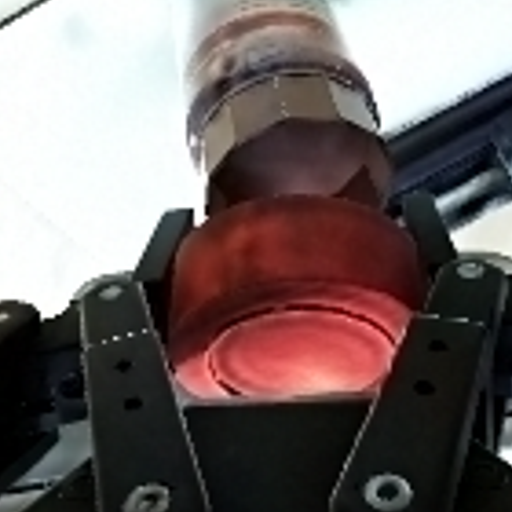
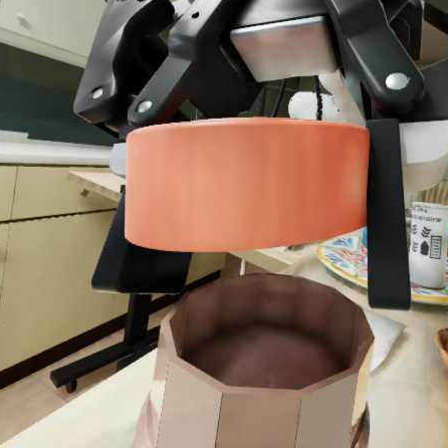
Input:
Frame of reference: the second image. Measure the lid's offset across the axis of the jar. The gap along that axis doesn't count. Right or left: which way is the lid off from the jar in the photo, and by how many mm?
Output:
Left, 6.0 mm
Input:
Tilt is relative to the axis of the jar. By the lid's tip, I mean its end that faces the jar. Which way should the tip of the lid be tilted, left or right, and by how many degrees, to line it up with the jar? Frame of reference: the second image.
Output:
Left, 10 degrees
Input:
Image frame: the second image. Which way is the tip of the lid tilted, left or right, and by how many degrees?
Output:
Right, 10 degrees
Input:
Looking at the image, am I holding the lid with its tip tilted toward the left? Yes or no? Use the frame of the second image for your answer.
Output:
No
